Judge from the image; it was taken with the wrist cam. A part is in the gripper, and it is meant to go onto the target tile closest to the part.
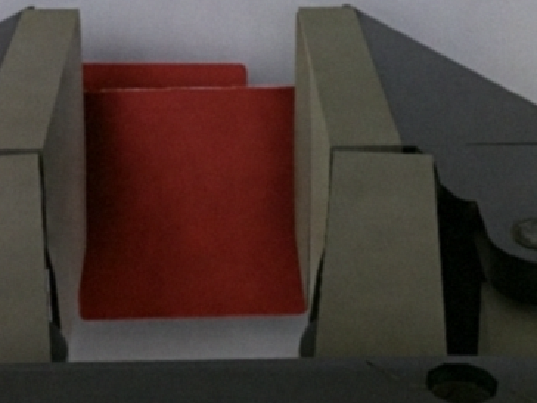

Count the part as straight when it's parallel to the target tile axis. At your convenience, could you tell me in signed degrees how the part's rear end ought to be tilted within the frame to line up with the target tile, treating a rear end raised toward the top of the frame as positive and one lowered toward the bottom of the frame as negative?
+7°

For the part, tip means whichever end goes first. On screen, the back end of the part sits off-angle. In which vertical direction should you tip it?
Up

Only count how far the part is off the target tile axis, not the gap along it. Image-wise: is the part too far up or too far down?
Too far down

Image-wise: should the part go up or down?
Up

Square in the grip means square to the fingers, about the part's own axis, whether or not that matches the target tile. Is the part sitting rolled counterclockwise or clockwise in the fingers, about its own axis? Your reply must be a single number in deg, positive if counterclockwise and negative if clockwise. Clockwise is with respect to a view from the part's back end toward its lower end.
1

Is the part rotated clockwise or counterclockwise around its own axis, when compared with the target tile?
Counterclockwise

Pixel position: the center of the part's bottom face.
(191, 200)

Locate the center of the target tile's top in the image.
(147, 162)

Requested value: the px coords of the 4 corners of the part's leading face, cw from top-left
(77, 90), (300, 85), (305, 310), (80, 316)

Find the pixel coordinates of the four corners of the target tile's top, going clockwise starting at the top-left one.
(48, 61), (248, 62), (248, 266), (43, 266)

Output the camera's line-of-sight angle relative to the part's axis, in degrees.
6°

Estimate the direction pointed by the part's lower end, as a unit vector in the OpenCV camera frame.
[-0.03, 0.05, 1.00]

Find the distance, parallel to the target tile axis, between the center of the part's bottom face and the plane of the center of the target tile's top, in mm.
Hard to tell from nearly end-on: about 4 to 22 mm. A side view would help.

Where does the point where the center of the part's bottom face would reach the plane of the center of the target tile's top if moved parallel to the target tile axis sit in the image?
(191, 201)
